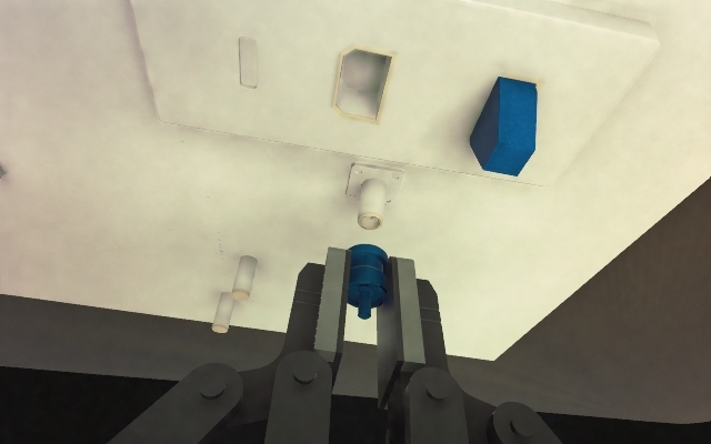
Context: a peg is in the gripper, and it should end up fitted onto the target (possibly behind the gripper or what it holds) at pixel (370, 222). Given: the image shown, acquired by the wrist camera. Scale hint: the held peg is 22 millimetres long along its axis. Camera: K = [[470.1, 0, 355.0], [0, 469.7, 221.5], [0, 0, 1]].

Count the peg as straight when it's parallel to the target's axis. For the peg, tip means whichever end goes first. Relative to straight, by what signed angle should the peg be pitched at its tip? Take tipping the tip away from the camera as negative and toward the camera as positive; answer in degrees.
+9°
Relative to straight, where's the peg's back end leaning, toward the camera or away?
It's leaning toward the camera.
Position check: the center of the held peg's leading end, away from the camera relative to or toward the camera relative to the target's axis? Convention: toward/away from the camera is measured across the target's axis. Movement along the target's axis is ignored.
away
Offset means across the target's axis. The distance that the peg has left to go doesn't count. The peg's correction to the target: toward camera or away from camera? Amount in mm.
Toward camera, 4.7 mm.
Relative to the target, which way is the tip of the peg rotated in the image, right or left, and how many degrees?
Left, 2 degrees
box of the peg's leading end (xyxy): [343, 242, 388, 271]
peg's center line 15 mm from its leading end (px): (364, 296)
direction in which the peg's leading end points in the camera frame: [0.04, -0.70, 0.71]
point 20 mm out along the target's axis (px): (366, 278)
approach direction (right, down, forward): [0.07, -0.80, 0.59]
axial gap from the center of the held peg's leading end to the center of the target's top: 10.0 mm
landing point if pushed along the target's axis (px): (367, 231)
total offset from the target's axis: 4.7 mm
